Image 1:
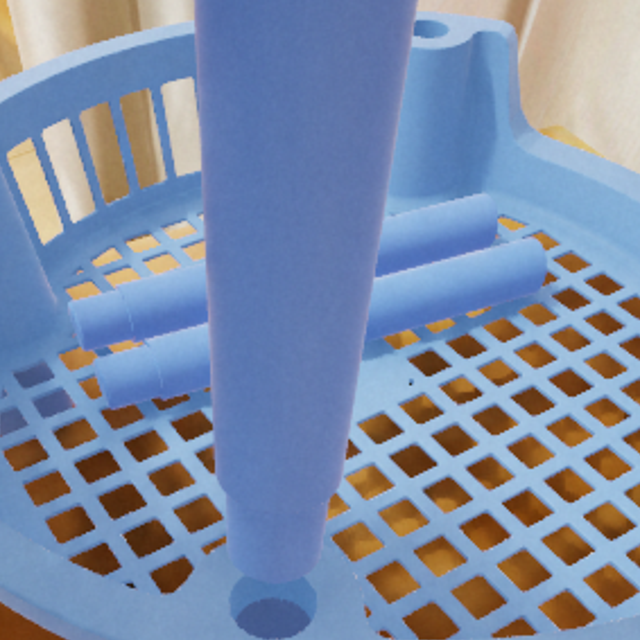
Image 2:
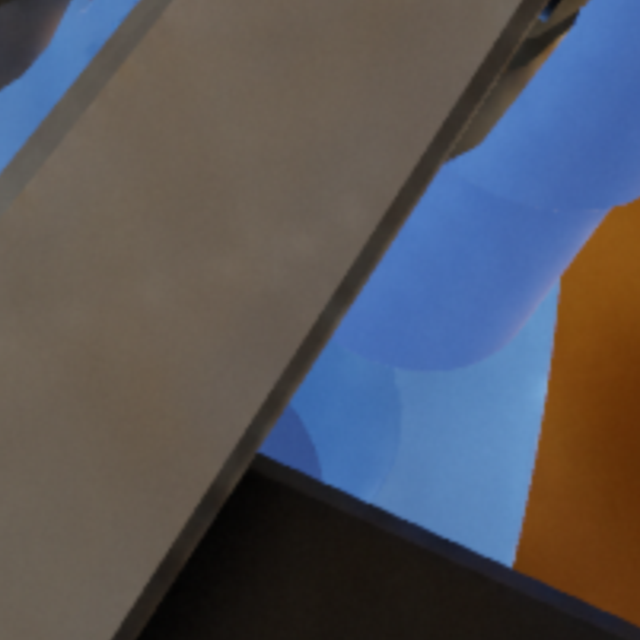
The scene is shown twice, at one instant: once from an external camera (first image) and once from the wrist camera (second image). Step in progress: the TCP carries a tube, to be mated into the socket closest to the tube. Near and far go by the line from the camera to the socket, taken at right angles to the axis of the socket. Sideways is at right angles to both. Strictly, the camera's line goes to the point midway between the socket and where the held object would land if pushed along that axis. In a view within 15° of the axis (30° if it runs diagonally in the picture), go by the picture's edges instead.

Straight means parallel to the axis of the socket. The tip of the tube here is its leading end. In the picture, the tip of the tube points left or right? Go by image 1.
left
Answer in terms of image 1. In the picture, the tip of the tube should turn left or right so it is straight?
right
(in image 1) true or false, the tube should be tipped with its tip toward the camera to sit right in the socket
false
